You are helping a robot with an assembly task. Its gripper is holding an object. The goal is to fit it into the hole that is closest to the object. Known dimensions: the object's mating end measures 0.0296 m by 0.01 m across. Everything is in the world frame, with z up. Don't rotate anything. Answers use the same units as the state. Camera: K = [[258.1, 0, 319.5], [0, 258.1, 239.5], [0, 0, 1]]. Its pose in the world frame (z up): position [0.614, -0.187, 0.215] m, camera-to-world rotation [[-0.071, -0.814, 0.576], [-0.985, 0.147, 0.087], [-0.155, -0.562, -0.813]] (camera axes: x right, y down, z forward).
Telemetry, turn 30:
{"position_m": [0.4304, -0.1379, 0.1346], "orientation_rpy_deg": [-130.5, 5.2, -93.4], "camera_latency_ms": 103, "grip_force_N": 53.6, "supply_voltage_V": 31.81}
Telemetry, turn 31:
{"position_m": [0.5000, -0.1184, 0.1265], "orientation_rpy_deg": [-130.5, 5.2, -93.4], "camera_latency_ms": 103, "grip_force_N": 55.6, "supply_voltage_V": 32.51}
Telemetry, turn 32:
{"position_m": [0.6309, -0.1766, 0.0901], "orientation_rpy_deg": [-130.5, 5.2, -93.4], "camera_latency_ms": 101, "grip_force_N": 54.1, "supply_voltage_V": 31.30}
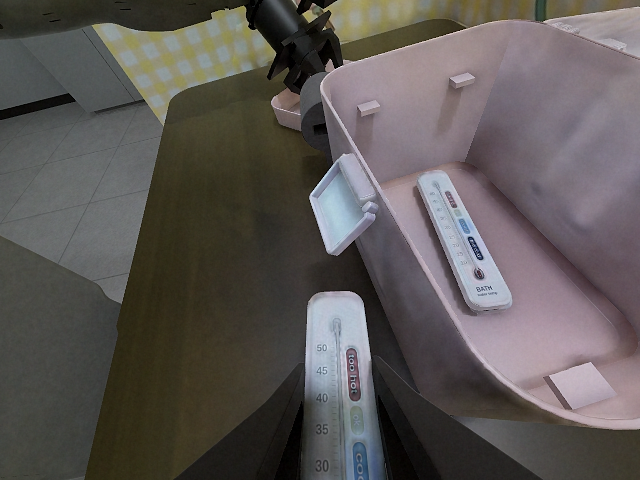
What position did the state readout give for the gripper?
[0.6309, -0.1766, 0.0901]
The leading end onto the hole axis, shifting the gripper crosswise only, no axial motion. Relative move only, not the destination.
[0.0000, -0.0115, -0.0006]
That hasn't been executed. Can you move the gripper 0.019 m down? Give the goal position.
[0.6309, -0.1766, 0.0711]
